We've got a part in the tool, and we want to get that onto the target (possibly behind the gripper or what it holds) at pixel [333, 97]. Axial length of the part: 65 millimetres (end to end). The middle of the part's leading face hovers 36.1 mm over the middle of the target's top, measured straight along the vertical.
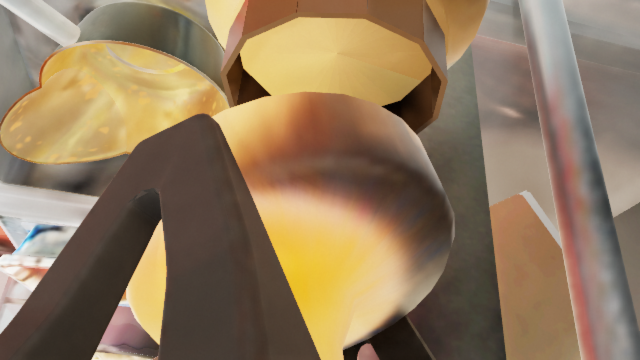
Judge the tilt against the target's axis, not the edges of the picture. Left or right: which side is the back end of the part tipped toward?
Right
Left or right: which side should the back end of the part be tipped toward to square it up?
Left
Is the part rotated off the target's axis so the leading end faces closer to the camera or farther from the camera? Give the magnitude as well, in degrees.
farther, 15.4°
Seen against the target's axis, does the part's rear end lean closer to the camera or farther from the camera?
closer
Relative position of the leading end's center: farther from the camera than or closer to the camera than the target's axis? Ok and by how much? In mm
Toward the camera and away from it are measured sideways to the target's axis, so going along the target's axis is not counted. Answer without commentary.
closer, 5.2 mm
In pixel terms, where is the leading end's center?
(288, 216)
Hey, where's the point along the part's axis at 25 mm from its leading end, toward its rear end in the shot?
(315, 322)
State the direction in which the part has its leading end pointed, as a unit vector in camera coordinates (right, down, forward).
[-0.23, -0.70, 0.68]
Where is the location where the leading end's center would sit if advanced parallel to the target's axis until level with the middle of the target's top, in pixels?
(302, 80)
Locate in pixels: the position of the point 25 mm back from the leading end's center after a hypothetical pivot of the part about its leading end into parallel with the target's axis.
(275, 339)
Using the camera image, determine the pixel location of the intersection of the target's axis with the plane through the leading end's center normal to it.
(324, 229)
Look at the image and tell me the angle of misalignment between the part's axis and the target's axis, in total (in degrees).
22.1°
